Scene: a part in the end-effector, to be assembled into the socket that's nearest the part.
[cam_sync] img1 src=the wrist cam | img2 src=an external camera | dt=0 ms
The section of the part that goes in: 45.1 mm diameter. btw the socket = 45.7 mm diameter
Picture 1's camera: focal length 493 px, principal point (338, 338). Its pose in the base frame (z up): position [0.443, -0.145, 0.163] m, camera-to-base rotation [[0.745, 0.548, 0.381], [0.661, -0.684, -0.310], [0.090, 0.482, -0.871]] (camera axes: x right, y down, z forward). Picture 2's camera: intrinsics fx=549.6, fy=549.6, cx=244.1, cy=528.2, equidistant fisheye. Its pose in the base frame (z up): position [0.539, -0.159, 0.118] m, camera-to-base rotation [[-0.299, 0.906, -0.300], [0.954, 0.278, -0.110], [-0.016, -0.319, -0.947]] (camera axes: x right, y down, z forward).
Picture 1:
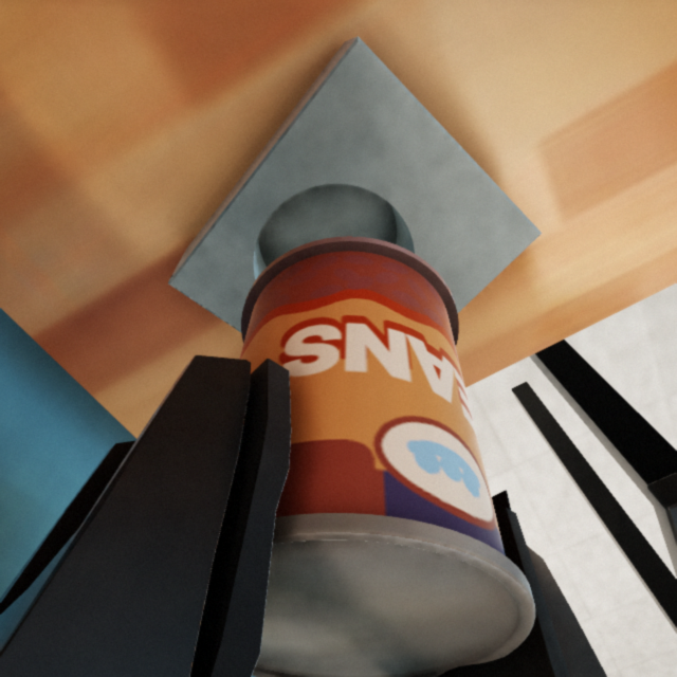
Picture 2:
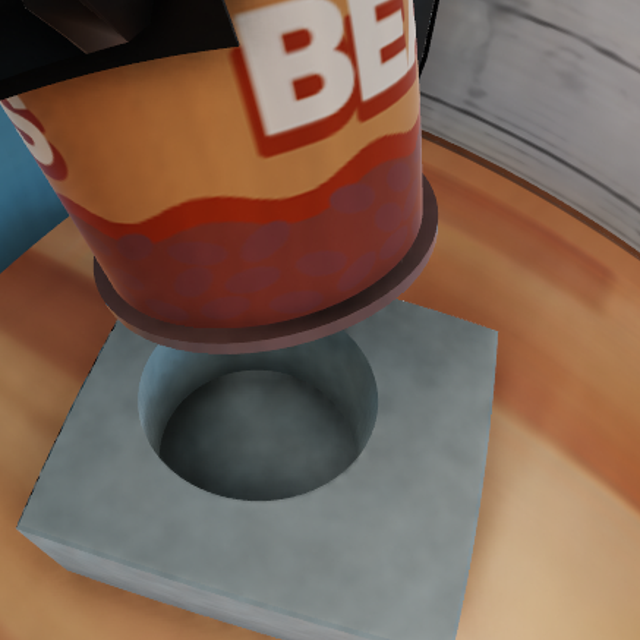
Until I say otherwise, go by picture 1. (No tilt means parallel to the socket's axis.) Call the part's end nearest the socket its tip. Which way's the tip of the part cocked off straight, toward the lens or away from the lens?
Toward
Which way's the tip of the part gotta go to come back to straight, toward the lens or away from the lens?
Away
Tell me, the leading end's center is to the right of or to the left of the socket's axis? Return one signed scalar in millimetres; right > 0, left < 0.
-0.3
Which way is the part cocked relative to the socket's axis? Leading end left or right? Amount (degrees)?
9 deg right
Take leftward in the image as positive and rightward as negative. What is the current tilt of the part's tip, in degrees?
-9°
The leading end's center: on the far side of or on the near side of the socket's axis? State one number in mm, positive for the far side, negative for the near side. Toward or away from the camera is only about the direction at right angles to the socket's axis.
-0.4
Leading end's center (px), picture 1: (349, 332)
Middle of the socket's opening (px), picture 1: (335, 266)
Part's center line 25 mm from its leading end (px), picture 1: (347, 423)
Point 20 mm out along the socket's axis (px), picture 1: (342, 295)
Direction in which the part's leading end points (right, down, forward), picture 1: [0.03, -0.63, 0.77]
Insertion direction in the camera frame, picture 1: [-0.09, -0.48, 0.87]
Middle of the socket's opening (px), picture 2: (258, 388)
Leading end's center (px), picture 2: (260, 221)
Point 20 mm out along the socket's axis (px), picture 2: (258, 320)
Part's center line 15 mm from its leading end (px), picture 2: (232, 125)
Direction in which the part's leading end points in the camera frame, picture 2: [0.23, 0.34, 0.91]
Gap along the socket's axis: 40.2 mm
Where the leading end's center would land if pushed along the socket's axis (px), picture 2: (258, 386)
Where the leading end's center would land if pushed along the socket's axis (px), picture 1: (333, 265)
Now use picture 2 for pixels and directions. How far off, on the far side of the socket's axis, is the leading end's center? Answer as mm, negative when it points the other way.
0.5
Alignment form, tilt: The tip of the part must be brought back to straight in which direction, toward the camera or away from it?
The tip must be brought back 2° away from the camera.
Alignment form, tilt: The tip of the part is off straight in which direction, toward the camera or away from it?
The tip is off straight by 2° toward the camera.
